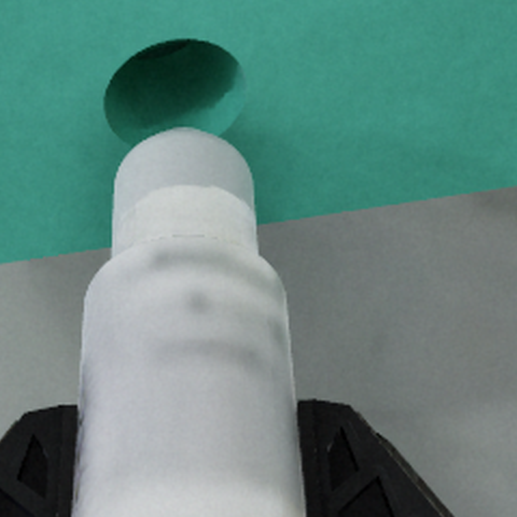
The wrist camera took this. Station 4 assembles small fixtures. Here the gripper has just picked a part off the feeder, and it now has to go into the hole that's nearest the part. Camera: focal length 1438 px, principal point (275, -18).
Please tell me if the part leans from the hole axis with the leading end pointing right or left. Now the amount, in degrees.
Right, 9.9 degrees
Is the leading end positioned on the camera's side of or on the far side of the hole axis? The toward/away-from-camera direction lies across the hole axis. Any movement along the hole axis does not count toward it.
Far side
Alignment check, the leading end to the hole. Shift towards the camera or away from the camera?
Towards
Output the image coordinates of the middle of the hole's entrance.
(175, 97)
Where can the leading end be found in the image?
(183, 148)
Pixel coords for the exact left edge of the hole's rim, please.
(105, 118)
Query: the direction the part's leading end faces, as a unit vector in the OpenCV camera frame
[-0.06, -0.58, 0.81]
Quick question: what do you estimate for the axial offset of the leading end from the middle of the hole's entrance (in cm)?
0.3 cm
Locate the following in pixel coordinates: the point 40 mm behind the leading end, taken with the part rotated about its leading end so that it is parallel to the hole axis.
(272, 464)
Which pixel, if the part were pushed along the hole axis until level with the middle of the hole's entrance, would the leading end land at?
(178, 130)
